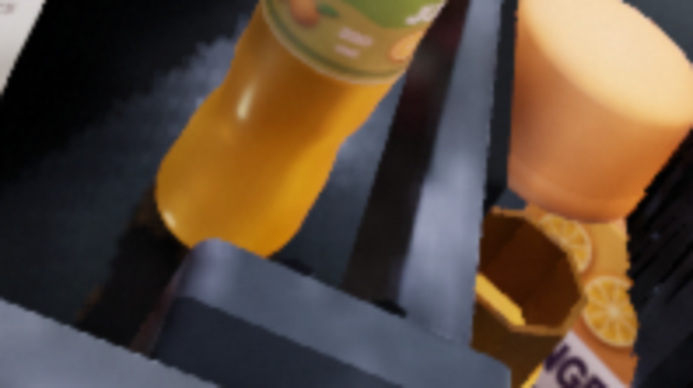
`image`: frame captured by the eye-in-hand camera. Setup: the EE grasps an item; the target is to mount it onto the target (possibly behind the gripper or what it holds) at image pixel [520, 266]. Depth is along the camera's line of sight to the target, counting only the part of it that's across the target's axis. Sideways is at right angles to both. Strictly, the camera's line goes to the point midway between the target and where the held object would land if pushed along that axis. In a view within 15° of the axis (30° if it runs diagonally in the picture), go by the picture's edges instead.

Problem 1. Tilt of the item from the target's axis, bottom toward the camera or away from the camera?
Toward
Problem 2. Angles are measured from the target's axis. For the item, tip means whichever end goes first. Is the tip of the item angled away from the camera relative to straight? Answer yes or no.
no
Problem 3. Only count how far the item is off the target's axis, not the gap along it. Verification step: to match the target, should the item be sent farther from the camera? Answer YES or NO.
YES
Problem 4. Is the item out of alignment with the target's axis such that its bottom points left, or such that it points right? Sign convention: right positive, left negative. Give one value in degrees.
1.7
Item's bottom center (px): x=548, y=141
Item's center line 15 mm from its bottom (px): x=602, y=66
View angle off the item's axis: 58.6 deg
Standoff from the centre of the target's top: 26 mm
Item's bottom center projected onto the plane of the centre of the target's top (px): x=462, y=251
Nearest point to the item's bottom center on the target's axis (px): x=607, y=160
